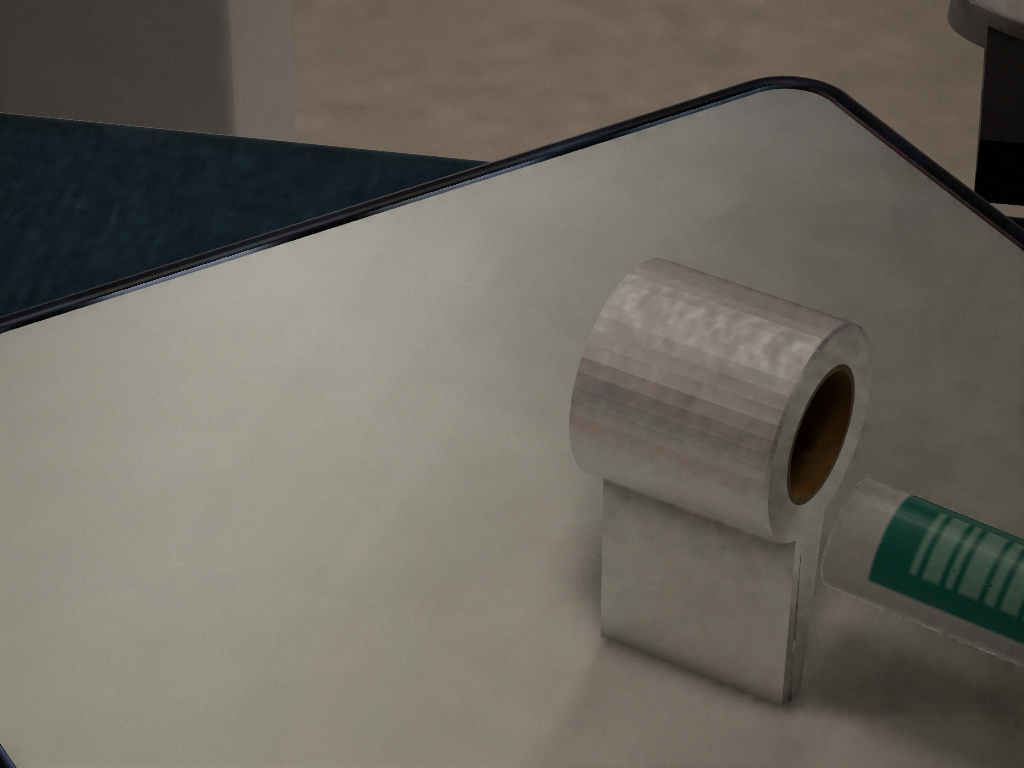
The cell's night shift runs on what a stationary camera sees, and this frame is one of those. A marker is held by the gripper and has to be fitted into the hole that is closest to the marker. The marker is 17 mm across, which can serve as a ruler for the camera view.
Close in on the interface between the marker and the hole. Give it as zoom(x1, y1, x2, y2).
zoom(514, 258, 1024, 768)
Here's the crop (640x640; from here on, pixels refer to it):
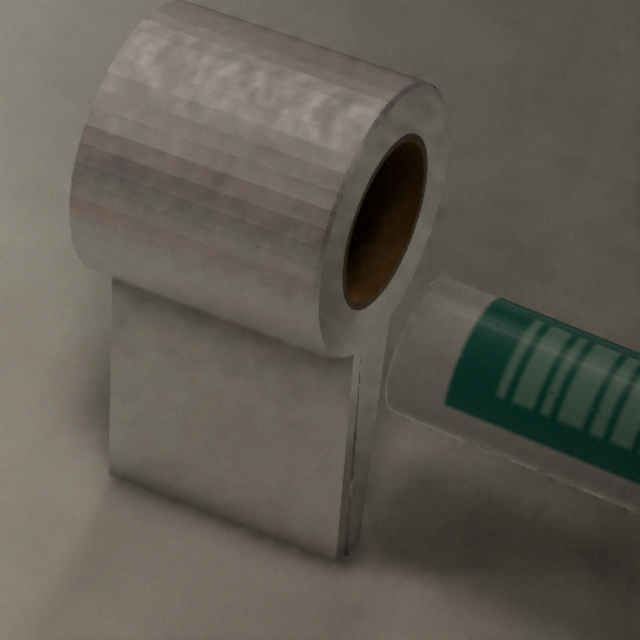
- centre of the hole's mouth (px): (385, 222)
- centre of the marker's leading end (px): (416, 342)
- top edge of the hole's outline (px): (414, 142)
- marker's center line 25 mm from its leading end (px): (614, 422)
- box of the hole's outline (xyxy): [346, 141, 423, 302]
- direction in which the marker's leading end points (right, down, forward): [-0.86, -0.35, 0.36]
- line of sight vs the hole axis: 71°
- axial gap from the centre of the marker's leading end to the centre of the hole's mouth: 8 mm
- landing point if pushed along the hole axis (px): (354, 319)
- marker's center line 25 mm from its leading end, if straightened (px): (613, 414)
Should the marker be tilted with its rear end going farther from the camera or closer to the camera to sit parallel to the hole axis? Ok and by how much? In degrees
closer, 3°
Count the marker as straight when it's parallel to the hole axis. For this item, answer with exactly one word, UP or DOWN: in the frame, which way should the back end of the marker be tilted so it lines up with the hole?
UP
